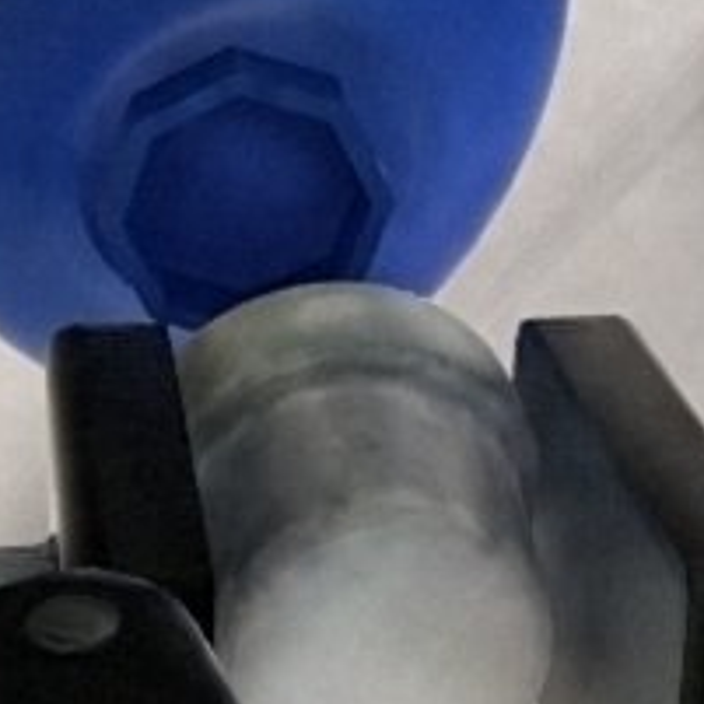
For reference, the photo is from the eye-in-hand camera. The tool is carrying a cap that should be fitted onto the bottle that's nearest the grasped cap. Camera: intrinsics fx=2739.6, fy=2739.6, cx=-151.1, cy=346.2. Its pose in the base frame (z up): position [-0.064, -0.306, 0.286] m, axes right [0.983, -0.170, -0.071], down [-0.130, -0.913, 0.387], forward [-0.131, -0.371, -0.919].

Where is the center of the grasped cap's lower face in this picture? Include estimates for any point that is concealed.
(324, 449)
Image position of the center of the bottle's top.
(246, 215)
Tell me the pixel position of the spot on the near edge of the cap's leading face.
(293, 280)
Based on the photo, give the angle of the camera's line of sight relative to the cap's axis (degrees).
31°
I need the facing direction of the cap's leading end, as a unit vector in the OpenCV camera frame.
[0.00, -0.47, 0.88]
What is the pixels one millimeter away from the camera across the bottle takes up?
14.0
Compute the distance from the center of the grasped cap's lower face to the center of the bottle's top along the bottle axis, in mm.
14 mm
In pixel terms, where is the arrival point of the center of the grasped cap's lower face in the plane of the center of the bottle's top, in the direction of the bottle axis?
(306, 360)
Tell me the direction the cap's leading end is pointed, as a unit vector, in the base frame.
[-0.06, 0.10, -0.99]
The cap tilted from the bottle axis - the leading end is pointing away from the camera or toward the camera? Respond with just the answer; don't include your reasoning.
toward
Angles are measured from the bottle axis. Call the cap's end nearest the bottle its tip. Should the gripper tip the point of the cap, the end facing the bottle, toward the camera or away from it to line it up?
Away from it
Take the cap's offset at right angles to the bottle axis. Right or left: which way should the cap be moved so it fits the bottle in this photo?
left
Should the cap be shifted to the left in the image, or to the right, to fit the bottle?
It should be shifted to the left.
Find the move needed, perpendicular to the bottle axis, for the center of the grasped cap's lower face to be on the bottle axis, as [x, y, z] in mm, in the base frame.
[-2.8, 11.1, 0.0]
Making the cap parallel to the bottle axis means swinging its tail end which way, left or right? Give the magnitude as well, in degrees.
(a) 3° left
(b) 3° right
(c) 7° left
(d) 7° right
a
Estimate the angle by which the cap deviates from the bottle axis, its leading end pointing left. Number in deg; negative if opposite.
3
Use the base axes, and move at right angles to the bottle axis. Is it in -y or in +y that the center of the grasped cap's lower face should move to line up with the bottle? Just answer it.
+y
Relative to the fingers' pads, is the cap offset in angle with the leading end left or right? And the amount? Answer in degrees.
left, 1°
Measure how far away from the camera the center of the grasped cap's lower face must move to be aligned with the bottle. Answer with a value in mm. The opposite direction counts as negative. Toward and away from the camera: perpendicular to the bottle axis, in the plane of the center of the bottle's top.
-11
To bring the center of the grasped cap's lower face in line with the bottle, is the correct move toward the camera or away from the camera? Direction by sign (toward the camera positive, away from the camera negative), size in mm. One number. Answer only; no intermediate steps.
11
